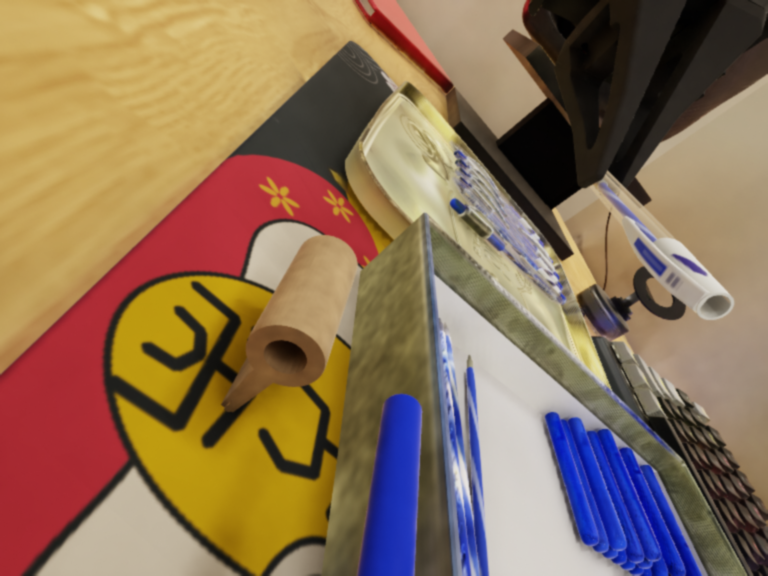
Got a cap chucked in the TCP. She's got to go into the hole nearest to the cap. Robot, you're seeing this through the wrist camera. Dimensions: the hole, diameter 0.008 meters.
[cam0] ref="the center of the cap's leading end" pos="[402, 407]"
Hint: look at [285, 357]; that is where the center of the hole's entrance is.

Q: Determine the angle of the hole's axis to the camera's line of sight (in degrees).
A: 45 degrees
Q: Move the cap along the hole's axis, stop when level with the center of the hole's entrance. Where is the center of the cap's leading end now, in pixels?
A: [405, 376]
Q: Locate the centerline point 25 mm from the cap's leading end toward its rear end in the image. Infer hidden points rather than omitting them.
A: [387, 558]
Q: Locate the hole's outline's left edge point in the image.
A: [263, 351]
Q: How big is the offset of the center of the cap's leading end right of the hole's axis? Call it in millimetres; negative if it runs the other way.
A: 22
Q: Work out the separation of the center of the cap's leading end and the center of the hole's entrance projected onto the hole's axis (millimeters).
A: 7 mm
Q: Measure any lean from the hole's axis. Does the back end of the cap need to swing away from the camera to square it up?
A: Yes
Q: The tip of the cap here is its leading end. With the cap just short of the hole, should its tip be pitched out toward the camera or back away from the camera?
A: Out toward the camera
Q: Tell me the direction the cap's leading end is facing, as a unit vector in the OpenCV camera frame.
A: [0.11, -0.48, 0.87]
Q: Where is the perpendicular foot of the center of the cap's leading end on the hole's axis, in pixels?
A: [272, 386]
